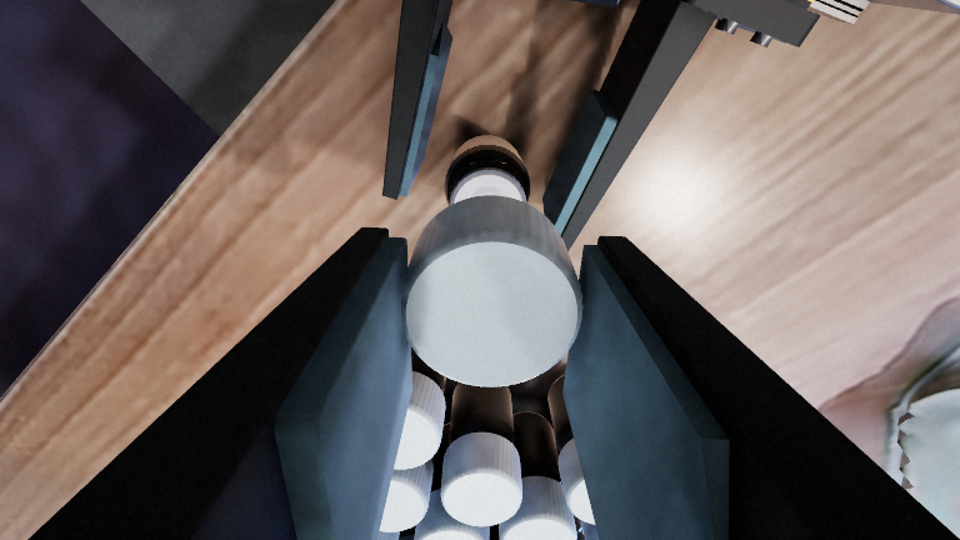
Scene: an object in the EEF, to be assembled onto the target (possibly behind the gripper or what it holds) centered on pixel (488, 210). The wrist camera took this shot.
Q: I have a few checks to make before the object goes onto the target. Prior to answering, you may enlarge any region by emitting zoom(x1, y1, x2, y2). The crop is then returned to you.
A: zoom(400, 140, 690, 430)
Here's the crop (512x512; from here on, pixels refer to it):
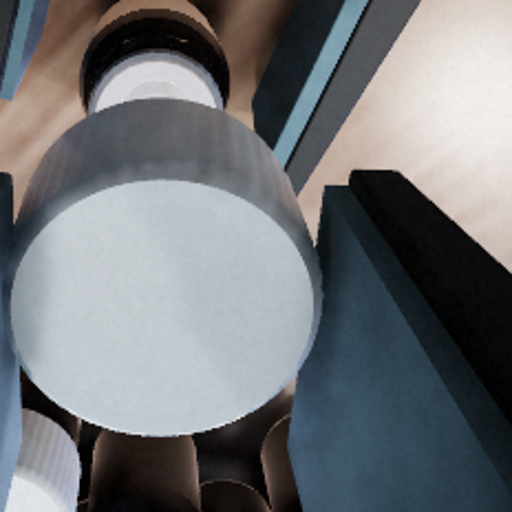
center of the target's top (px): x=155, y=123
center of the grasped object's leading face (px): x=158, y=228
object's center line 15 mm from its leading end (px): x=161, y=312
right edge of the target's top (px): x=218, y=121
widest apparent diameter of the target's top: 124 px
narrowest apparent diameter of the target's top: 119 px
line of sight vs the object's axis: 27°
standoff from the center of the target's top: 31.4 mm
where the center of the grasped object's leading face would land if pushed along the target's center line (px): x=155, y=138

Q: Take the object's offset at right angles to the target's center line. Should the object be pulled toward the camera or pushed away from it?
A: pulled

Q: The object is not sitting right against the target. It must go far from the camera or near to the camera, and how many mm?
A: Near to the camera, by 2.1 mm.

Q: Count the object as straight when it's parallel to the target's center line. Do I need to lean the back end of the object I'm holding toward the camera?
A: Yes.
